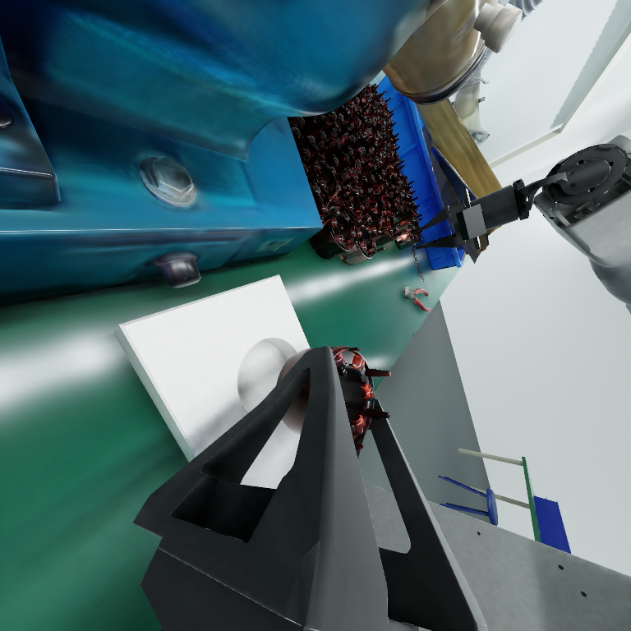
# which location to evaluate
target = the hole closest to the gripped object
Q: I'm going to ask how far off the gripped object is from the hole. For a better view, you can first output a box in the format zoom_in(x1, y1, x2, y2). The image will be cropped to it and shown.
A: zoom_in(200, 290, 460, 550)
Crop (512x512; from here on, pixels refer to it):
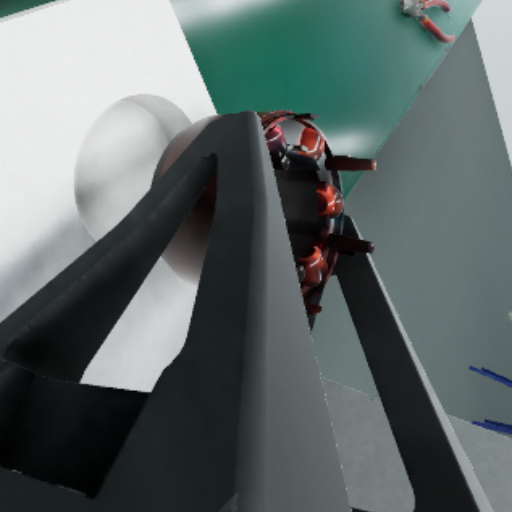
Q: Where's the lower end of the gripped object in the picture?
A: (210, 196)
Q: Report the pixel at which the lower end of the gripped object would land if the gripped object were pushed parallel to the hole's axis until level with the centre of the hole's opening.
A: (173, 192)
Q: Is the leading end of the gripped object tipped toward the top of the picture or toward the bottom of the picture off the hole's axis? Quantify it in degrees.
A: Up, 1°
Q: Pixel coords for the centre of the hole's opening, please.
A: (147, 171)
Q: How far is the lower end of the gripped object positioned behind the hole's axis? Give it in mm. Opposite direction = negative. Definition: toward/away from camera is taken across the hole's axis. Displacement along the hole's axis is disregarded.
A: 11.6
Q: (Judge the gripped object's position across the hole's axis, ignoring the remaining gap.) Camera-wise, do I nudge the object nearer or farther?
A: nearer
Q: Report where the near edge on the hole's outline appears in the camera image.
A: (74, 165)
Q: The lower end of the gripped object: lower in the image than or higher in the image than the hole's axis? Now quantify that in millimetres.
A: Lower, 6.3 mm
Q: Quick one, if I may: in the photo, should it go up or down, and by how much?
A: Up, 6.3 mm
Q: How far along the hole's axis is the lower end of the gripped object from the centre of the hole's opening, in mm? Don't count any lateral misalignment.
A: 18.1 mm
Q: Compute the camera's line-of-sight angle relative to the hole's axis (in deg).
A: 36°
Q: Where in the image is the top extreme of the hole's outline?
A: (156, 95)
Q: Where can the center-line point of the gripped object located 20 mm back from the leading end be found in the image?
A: (260, 201)
